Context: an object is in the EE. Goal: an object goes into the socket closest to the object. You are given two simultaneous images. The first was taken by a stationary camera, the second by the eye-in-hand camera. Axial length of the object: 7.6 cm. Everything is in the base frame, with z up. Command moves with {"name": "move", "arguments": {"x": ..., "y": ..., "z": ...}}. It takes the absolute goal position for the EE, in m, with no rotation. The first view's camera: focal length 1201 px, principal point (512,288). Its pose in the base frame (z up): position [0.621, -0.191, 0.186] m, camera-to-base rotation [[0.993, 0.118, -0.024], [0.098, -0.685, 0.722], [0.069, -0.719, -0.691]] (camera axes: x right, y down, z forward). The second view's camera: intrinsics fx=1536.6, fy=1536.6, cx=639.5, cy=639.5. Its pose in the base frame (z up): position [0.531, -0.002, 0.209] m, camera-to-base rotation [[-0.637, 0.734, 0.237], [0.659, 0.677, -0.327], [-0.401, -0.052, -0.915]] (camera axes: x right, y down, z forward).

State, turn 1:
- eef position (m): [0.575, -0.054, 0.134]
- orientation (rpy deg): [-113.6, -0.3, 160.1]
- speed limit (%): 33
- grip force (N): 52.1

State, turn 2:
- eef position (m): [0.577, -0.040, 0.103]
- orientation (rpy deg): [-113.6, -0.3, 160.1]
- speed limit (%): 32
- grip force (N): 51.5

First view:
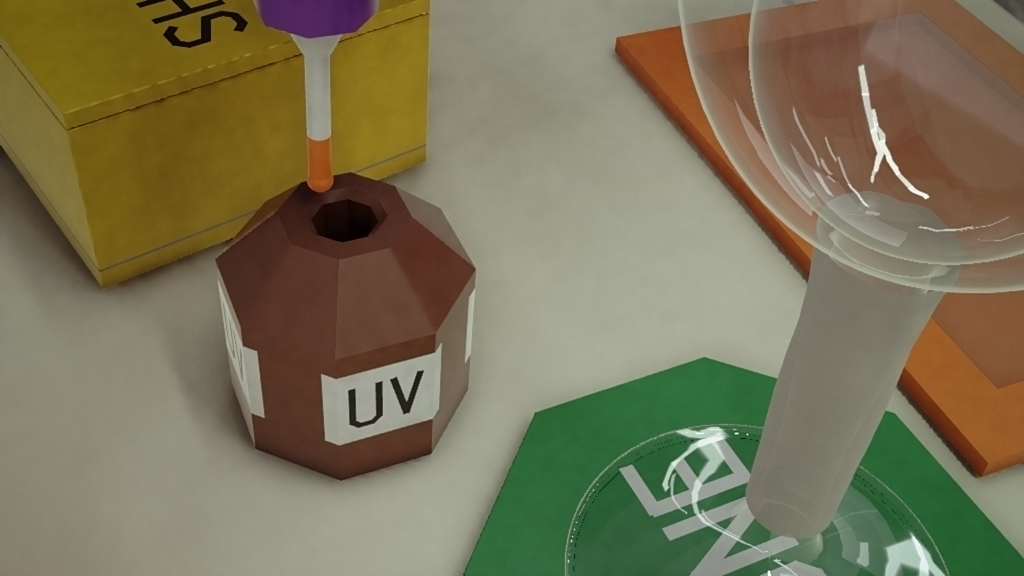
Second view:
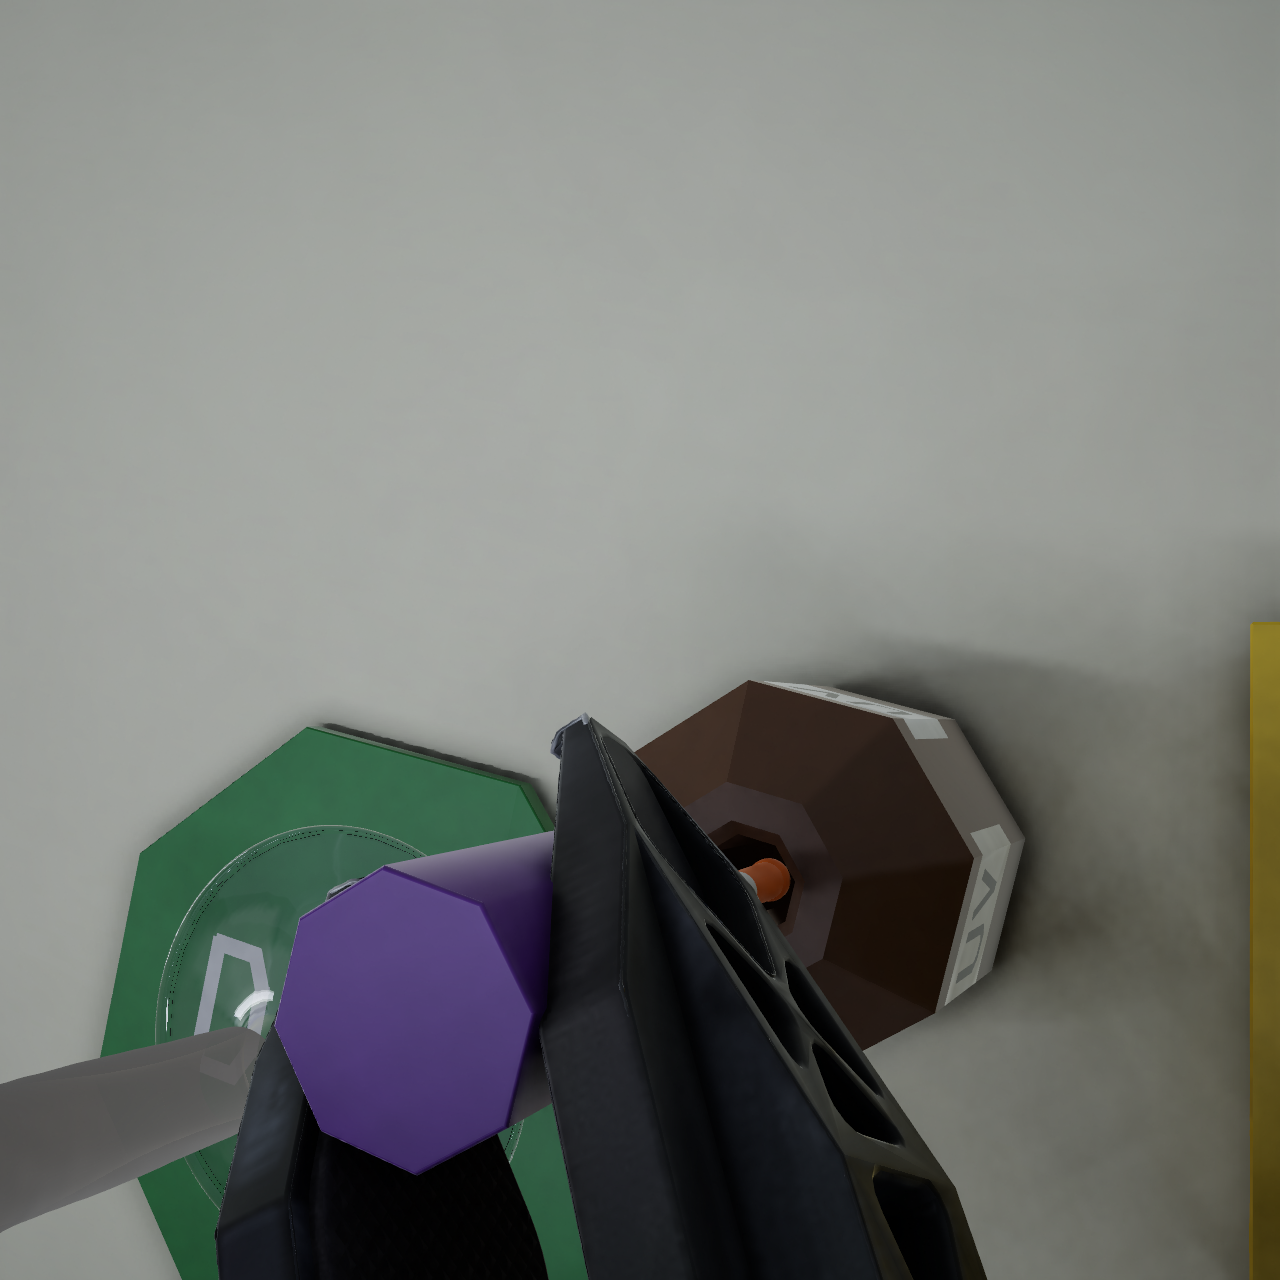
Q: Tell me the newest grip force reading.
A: 51.5 N
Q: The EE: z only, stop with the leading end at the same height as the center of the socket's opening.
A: {"name": "move", "arguments": {"x": 0.577, "y": -0.040, "z": 0.100}}
